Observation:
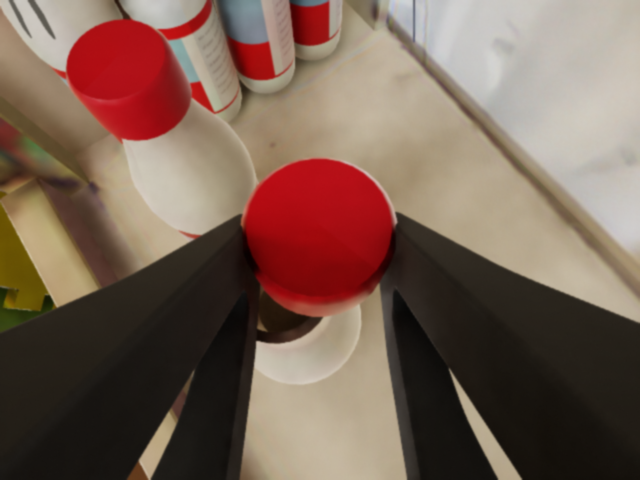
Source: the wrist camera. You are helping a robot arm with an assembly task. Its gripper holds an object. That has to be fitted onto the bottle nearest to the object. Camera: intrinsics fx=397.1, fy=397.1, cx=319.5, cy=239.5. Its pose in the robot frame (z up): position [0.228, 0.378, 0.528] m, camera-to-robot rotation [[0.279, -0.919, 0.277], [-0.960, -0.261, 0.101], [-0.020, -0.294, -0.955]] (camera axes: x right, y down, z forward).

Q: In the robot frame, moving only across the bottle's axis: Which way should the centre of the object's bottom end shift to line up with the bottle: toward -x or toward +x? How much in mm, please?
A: -x, 8.4 mm
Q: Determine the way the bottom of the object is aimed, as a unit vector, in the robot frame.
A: [0.00, 0.02, -1.00]
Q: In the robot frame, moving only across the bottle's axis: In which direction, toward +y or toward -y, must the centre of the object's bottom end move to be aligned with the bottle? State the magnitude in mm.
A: +y, 6.0 mm
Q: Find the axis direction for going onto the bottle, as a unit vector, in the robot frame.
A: [0.00, 0.00, -1.00]
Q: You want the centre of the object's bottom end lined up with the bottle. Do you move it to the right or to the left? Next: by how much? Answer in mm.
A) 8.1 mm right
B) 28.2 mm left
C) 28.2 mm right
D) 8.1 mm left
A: D
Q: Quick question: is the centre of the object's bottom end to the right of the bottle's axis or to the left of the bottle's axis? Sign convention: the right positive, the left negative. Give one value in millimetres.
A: 8.1
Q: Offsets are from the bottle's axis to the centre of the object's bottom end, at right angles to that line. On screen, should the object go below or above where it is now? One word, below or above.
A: below
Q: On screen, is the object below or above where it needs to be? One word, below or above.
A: above
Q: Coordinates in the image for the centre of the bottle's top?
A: (277, 286)
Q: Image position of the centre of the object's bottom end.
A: (319, 249)
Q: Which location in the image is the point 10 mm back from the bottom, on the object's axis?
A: (319, 232)
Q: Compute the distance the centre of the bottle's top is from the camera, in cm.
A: 7.7 cm
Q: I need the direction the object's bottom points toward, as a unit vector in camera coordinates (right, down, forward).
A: [0.00, 0.29, 0.96]
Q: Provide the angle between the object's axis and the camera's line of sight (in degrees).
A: 15°
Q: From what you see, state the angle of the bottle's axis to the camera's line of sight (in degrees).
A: 13°
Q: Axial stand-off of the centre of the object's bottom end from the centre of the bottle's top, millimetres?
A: Hard to tell from nearly end-on: probably 0 to 9 mm. A side view would help.
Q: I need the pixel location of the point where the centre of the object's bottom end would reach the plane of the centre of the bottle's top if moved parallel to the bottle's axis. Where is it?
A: (319, 253)
